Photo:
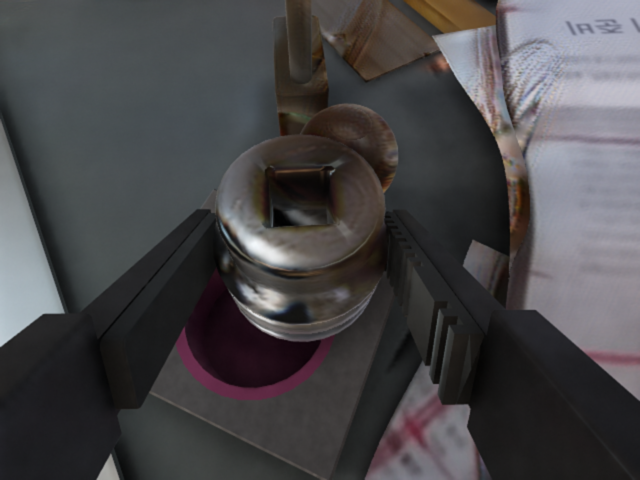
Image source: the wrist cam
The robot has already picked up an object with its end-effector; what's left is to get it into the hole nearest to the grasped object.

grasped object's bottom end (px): [302, 268]
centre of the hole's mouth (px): [256, 311]
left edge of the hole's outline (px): [184, 331]
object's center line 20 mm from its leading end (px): [302, 237]
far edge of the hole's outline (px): [243, 250]
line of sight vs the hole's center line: 18°
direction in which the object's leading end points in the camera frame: [-0.03, 0.46, 0.89]
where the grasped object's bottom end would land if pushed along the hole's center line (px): [303, 283]
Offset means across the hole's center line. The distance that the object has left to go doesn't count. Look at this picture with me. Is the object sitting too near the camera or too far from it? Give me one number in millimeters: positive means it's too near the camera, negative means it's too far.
-5.0 mm
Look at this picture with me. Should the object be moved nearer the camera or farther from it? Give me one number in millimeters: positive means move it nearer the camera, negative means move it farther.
+5.0 mm
